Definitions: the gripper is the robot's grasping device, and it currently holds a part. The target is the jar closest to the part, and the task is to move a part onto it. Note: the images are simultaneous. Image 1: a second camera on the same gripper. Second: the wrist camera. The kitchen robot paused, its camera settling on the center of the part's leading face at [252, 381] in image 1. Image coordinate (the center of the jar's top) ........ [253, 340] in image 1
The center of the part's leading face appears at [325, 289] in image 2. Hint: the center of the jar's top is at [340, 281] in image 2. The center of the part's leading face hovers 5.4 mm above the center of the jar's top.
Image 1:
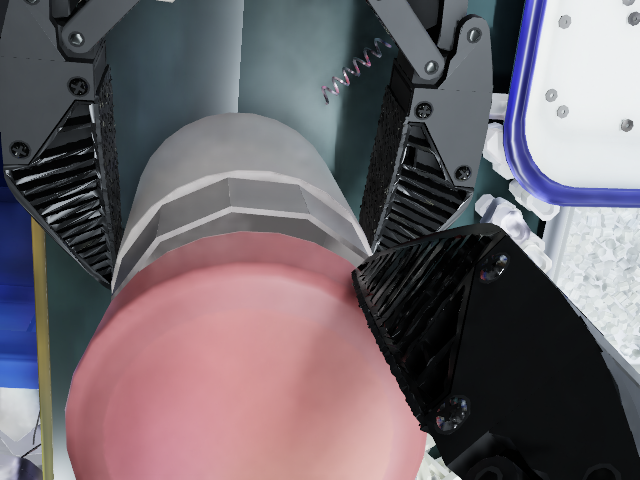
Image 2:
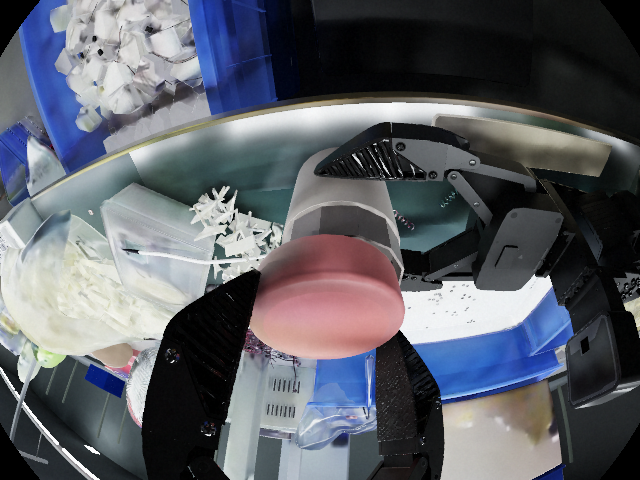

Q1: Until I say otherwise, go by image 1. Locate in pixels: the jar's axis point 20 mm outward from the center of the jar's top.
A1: [257, 385]

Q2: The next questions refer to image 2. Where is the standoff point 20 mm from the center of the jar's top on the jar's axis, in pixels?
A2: [340, 311]

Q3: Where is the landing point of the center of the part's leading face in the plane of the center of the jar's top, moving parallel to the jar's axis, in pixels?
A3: [325, 281]

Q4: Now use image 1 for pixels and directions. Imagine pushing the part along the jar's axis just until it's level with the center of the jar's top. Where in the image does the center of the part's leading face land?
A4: [251, 369]

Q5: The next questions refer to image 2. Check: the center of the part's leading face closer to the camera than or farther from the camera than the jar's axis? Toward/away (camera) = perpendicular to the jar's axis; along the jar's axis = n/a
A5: farther

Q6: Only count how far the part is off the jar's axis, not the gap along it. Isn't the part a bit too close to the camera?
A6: No

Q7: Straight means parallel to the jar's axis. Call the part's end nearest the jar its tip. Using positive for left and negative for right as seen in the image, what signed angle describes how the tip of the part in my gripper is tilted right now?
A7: 4°

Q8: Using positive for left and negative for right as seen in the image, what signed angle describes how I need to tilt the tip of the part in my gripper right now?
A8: -4°

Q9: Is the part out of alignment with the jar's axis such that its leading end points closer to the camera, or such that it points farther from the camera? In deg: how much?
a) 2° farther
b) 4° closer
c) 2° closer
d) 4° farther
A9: d

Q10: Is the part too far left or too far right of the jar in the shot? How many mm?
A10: Left, 8.4 mm

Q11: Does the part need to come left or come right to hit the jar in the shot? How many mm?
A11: Right, 8.4 mm

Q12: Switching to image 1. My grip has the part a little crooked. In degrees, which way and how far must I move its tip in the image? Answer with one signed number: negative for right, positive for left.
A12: 3°
